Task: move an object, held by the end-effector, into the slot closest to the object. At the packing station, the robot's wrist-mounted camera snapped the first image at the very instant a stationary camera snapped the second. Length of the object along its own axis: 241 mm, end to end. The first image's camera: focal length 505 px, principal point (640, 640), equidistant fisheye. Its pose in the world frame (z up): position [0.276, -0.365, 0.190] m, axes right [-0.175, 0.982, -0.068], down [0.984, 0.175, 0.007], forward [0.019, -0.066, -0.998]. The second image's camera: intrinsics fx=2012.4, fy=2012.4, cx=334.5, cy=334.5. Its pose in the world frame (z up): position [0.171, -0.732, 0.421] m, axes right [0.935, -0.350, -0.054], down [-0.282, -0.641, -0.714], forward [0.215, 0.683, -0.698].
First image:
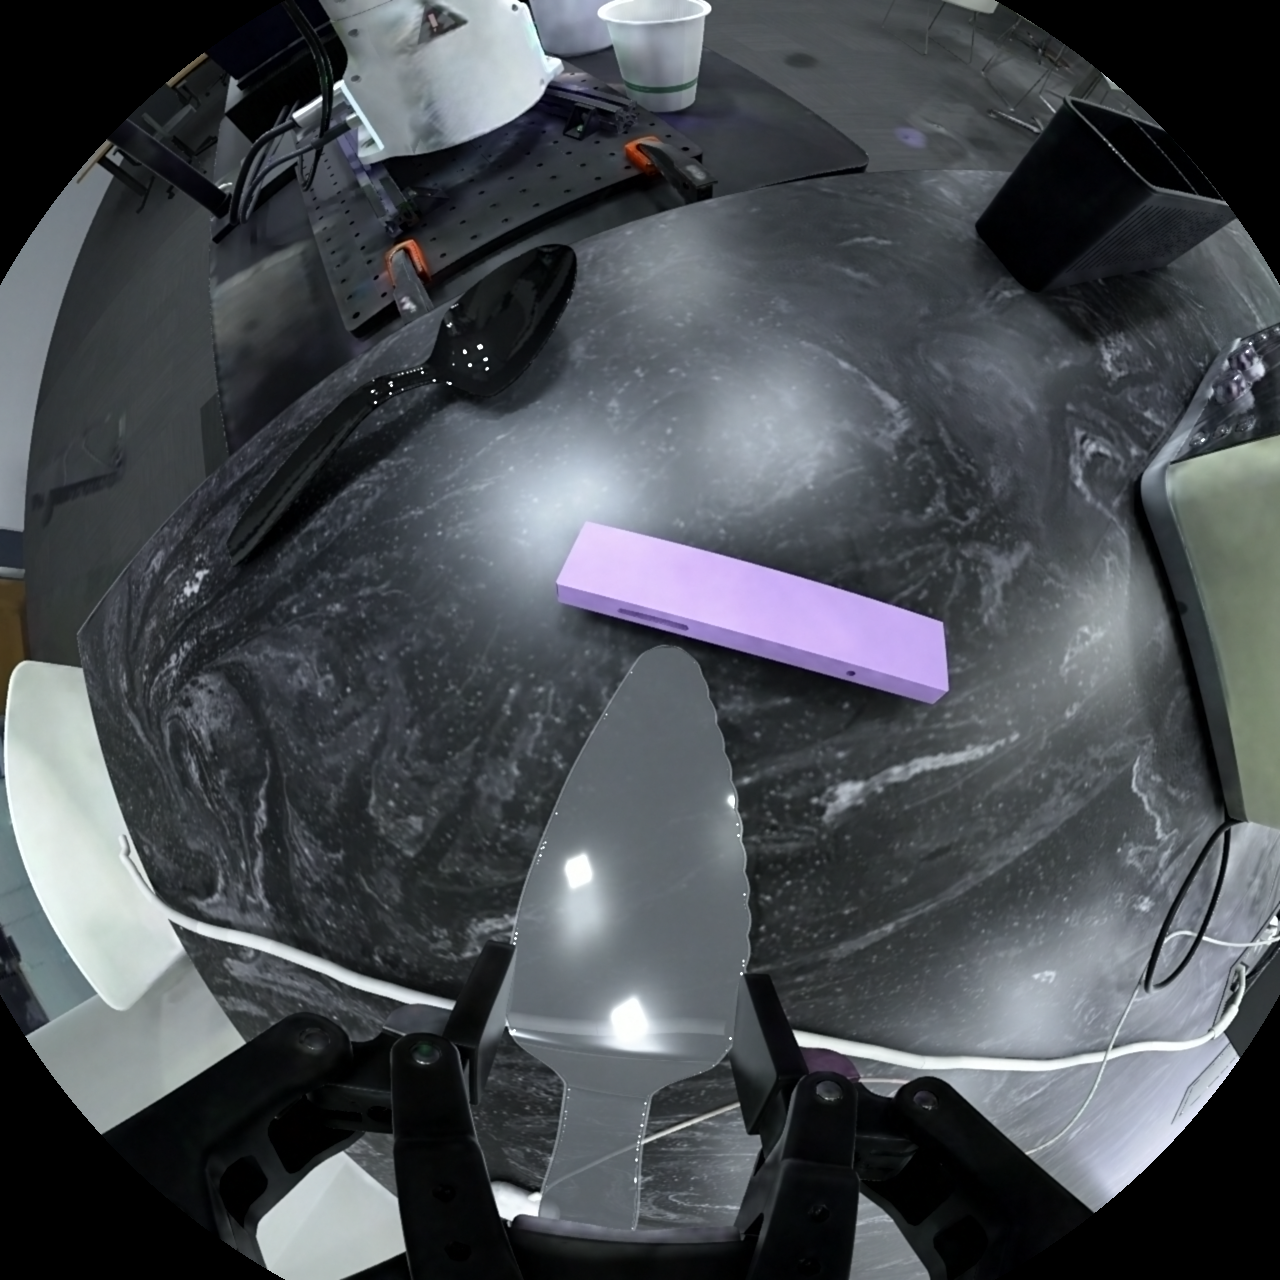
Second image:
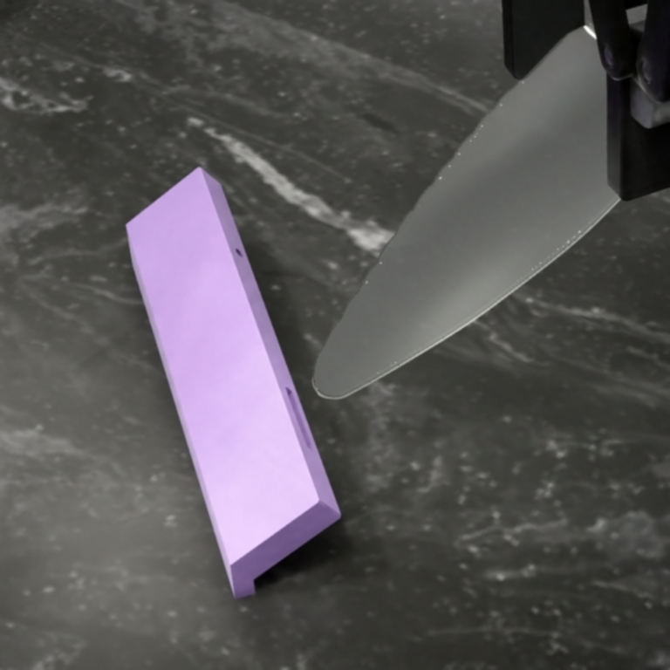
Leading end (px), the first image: (671, 645)
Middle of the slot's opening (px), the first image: (652, 619)
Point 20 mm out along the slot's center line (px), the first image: (636, 670)
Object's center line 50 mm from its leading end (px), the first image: (651, 796)
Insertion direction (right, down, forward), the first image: [0.27, -0.80, 0.53]
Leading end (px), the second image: (314, 389)
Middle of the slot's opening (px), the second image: (299, 418)
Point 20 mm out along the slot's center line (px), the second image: (356, 376)
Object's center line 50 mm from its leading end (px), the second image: (450, 266)
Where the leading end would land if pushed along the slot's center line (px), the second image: (297, 402)
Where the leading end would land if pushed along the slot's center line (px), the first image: (675, 630)
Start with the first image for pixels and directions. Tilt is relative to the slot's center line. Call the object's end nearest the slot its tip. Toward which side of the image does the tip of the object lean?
Left
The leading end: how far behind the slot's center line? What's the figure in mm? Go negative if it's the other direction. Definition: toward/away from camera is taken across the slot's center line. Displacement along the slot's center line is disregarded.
2.3
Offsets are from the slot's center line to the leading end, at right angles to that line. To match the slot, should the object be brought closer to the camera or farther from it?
Closer
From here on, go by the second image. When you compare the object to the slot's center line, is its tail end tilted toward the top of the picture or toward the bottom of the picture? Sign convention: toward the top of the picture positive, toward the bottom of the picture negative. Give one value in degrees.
6
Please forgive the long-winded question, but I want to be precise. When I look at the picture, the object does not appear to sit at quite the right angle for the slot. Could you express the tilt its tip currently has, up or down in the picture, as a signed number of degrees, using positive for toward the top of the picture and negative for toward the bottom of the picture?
-6°
